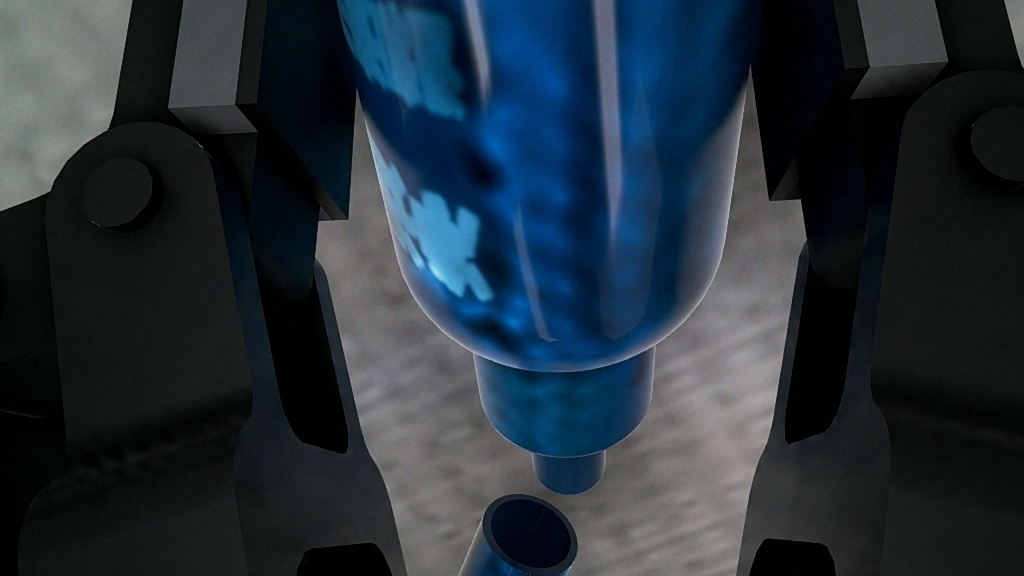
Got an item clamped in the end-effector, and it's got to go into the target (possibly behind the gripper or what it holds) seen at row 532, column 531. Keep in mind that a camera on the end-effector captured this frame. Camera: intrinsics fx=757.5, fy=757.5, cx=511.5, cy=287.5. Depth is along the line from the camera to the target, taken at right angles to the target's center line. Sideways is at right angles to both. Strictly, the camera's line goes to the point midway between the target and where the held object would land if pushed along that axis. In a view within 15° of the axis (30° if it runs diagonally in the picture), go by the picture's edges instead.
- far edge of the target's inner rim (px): (544, 505)
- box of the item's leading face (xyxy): [533, 436, 605, 497]
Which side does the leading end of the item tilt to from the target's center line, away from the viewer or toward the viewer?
away
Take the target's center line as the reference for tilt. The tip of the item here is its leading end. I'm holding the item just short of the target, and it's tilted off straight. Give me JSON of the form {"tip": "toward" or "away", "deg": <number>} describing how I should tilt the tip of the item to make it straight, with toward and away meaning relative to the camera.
{"tip": "toward", "deg": 19}
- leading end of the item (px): (569, 466)
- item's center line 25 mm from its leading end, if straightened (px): (623, 353)
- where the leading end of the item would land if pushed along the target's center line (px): (540, 525)
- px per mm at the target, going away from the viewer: 4.1
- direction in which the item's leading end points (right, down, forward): [0.08, 0.74, 0.67]
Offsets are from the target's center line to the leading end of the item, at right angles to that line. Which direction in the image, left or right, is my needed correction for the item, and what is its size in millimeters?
Left, 1 mm
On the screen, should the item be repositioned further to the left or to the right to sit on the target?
It should be repositioned further to the left.
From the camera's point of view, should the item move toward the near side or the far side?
Toward the near side.
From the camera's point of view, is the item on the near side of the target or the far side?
The far side.
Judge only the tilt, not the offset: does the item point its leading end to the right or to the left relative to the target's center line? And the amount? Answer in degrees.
16° right
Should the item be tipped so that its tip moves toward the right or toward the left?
Its tip should move toward the left.
